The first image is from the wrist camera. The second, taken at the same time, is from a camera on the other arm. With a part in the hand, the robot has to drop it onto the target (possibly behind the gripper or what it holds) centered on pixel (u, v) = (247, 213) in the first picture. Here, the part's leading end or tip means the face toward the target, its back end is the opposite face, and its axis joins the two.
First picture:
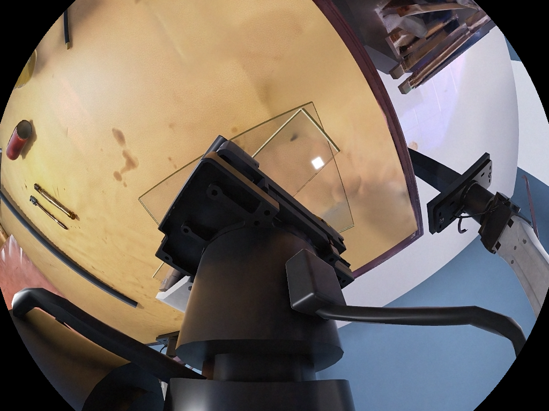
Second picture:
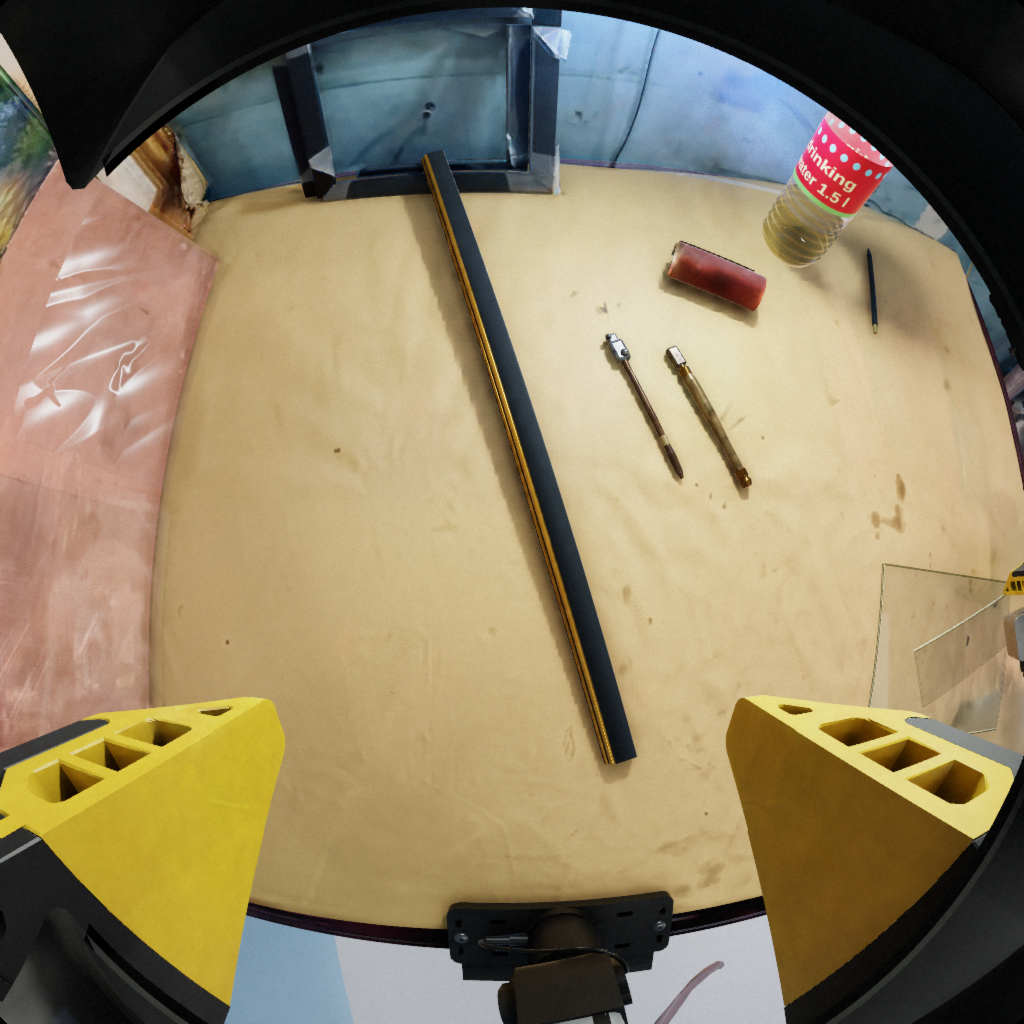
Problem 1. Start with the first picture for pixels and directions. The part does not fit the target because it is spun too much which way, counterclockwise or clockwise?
counterclockwise

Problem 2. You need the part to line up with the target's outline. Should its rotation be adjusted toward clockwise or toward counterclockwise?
It should be adjusted toward clockwise.

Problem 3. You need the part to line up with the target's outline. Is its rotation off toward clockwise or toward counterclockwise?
It's off toward counterclockwise.

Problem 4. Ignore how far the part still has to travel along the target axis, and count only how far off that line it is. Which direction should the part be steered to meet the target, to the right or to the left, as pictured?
It should be steered to the right.

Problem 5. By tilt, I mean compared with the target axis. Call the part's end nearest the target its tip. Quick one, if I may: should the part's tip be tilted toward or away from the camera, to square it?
Toward

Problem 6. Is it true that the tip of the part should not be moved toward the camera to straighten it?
No

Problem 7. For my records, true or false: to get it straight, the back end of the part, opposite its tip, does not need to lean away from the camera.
False

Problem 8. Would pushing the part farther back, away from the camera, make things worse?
No
